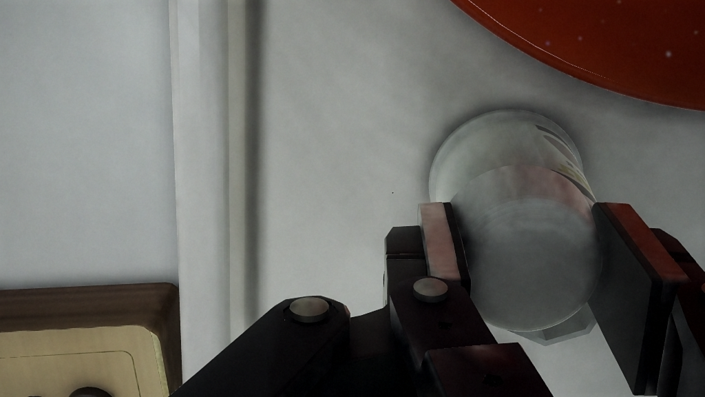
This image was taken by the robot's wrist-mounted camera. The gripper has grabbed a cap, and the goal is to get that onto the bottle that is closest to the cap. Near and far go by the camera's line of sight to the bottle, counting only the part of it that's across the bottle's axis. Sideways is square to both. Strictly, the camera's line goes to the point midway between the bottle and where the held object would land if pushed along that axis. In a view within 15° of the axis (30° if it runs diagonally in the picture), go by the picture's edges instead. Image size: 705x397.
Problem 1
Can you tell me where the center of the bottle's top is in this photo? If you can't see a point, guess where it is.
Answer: (553, 294)

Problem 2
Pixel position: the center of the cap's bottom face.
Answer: (515, 237)

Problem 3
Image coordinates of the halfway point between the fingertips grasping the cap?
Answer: (515, 247)

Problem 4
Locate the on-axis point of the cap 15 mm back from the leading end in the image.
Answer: (529, 271)

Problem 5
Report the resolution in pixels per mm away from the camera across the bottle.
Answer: 3.9

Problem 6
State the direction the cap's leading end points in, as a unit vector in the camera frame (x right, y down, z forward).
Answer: [0.01, -0.38, 0.92]

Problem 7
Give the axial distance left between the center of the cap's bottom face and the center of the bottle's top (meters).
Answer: 0.0045 m

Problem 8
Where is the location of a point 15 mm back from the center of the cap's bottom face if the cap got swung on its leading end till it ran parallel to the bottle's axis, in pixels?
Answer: (529, 272)

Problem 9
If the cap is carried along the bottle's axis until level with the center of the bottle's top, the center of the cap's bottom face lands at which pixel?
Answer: (512, 228)

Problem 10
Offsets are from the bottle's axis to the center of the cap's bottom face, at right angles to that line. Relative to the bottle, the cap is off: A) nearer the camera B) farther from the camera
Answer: A

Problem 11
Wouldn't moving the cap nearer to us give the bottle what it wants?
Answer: No
